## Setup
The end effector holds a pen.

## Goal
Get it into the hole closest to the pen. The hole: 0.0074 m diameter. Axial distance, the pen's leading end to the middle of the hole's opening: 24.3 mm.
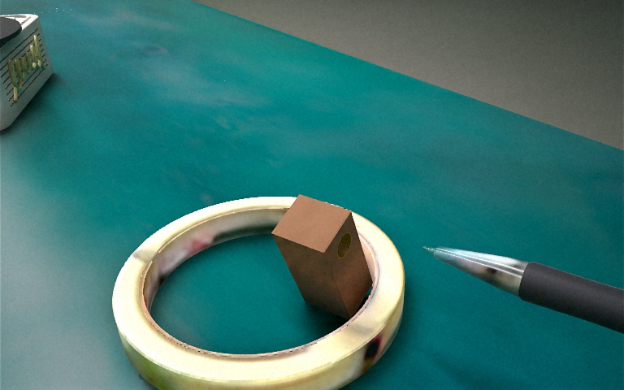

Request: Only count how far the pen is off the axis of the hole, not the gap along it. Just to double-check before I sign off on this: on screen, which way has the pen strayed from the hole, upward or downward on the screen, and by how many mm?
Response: Upward, 7 mm
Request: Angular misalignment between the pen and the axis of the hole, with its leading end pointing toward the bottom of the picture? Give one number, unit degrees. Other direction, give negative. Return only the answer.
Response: +1
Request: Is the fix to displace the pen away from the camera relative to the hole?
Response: Yes
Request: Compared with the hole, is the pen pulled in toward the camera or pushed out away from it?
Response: Pulled in
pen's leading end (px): (422, 247)
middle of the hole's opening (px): (344, 245)
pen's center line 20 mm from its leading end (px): (498, 271)
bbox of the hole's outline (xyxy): [337, 233, 351, 257]
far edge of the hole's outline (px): (349, 247)
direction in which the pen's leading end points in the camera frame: [-0.82, -0.25, 0.51]
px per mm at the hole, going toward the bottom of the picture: 3.4
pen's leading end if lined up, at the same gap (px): (421, 273)
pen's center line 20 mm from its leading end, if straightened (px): (498, 272)
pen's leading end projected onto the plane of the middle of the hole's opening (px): (343, 220)
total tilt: 1°
